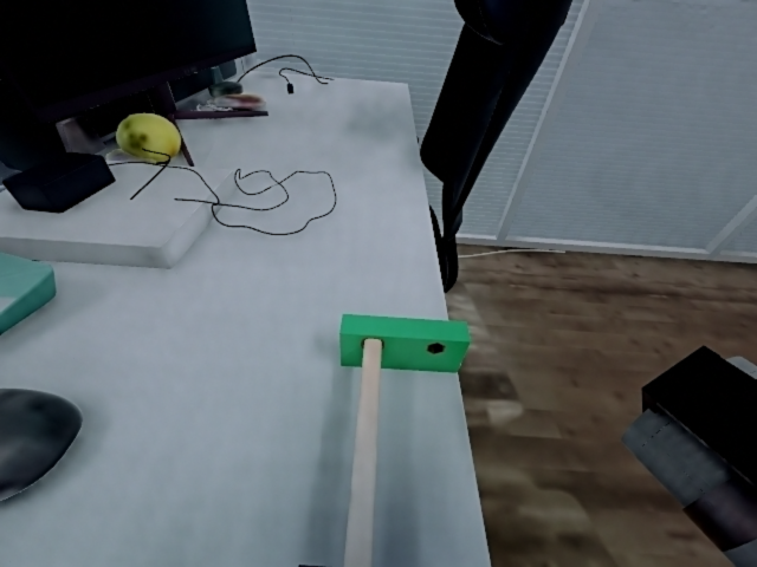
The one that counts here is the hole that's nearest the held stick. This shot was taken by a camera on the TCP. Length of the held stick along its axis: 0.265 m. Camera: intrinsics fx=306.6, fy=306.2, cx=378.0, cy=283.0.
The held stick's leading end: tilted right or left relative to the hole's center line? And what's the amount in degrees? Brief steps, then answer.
Leading end at (373, 343)
50 mm back along its center line: (368, 407)
If it were straight, that would be at (369, 407)
The difference has a component of 1.0 px left
At about 1.56 px/mm, that's 1.0 / 1.56 = 0.6 mm
Its back end leans asin(0.6 / 50) = 1° that way, so its leading end points right
Answer: right, 1°
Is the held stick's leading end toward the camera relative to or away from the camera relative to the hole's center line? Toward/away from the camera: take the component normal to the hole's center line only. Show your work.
Leading end at (373, 343), hole at (372, 344)
Gap along the axis ≈ 0.8 mm
Pushed straight in, it lands at (373, 342)
Its miss has a component of 1.9 px toward the camera
Scale that way ≈ 0.78 px/mm
Offset = 1.9 / 0.78 = 2.4 mm
Answer: toward
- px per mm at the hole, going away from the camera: 0.8
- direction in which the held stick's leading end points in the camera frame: [0.04, -0.68, 0.73]
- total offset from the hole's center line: 2.5 mm
